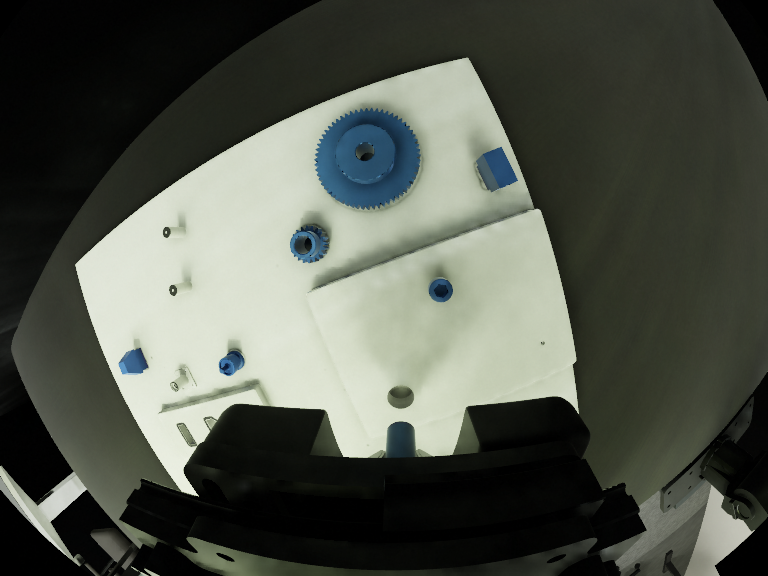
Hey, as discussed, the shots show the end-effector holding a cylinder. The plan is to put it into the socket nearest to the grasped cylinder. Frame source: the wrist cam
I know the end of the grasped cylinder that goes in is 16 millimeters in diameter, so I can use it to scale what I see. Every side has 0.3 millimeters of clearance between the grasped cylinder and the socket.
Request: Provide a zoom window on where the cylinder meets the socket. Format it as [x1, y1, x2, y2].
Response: [330, 330, 460, 460]
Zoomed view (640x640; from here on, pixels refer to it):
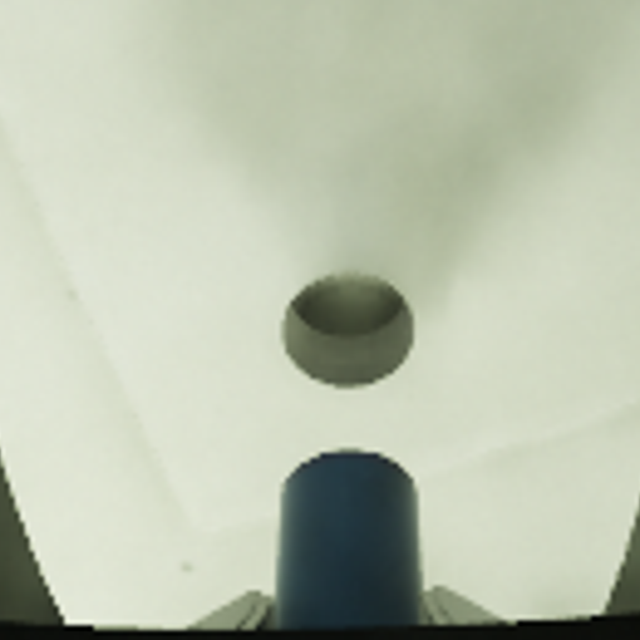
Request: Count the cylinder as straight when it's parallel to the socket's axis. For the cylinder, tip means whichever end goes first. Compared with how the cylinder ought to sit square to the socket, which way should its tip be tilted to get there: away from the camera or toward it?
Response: Away from the camera
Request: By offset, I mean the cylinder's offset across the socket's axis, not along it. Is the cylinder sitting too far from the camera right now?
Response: Yes
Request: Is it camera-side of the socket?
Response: No.
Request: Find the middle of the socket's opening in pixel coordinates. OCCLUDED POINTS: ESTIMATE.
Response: [348, 331]
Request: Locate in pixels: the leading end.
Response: [349, 498]
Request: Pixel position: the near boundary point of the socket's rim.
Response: [347, 273]
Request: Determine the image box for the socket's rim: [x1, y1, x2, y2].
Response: [282, 273, 414, 387]
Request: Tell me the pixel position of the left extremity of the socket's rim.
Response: [282, 332]
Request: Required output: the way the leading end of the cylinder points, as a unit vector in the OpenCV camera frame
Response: [0.05, -0.26, 0.96]
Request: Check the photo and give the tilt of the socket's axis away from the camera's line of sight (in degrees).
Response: 28°
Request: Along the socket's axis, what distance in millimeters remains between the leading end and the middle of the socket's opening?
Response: 24 mm
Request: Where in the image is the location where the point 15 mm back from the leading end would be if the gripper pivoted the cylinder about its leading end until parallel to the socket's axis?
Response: [349, 574]
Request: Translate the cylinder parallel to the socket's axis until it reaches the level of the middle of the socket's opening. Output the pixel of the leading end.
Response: [348, 394]
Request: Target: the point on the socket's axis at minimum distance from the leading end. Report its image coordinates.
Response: [349, 431]
